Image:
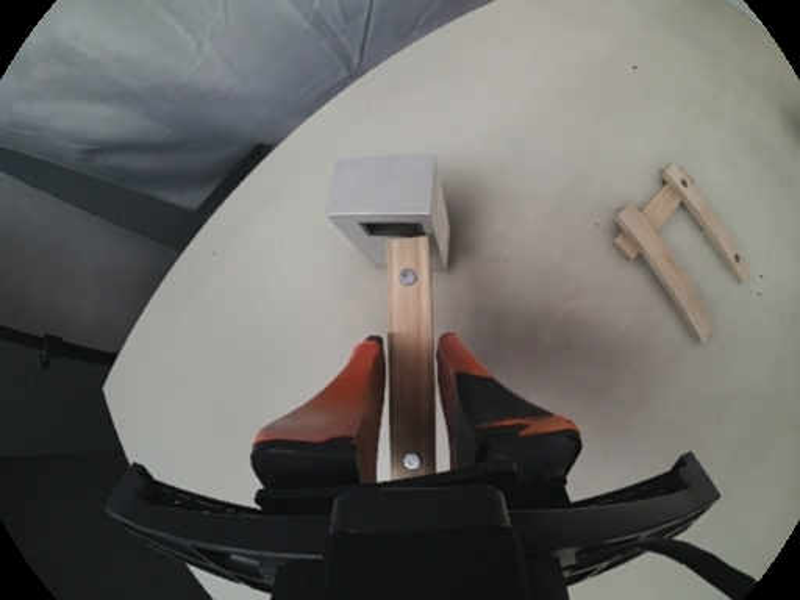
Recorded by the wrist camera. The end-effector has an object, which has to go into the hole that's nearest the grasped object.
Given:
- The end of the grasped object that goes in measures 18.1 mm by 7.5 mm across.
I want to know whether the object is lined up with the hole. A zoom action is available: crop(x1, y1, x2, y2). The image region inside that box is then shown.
crop(300, 170, 530, 400)
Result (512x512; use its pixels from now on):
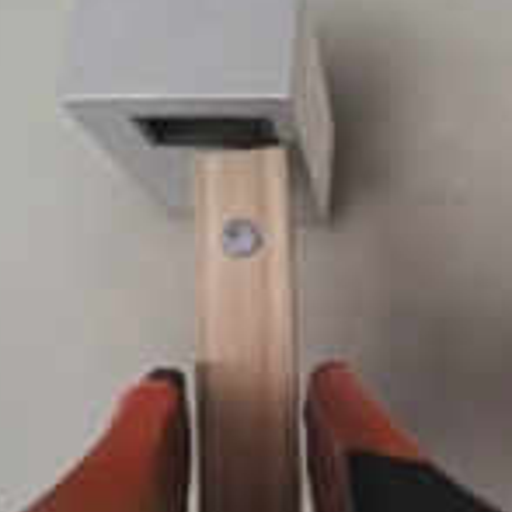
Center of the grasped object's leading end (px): (241, 156)
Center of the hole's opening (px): (207, 132)
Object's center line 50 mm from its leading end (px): (249, 414)
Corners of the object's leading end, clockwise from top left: (192, 154), (285, 145), (289, 160), (201, 168)
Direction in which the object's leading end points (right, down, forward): [-0.02, -0.98, 0.21]
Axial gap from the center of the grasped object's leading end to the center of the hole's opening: 6.2 mm
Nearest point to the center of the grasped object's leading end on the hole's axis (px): (203, 160)
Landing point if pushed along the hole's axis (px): (245, 128)
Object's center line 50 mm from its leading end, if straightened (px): (211, 412)
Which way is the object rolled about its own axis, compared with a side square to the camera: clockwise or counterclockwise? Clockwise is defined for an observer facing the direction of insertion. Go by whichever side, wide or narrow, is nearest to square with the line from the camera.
Counterclockwise
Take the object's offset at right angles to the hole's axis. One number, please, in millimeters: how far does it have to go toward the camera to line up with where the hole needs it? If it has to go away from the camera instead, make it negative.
-4.5 mm
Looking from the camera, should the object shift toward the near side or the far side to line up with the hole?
Far side
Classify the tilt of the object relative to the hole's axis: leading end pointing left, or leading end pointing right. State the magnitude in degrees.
Left, 8°
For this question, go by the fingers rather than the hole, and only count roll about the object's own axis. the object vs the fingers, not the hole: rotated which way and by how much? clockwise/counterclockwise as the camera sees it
counterclockwise, 10°
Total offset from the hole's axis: 8.8 mm
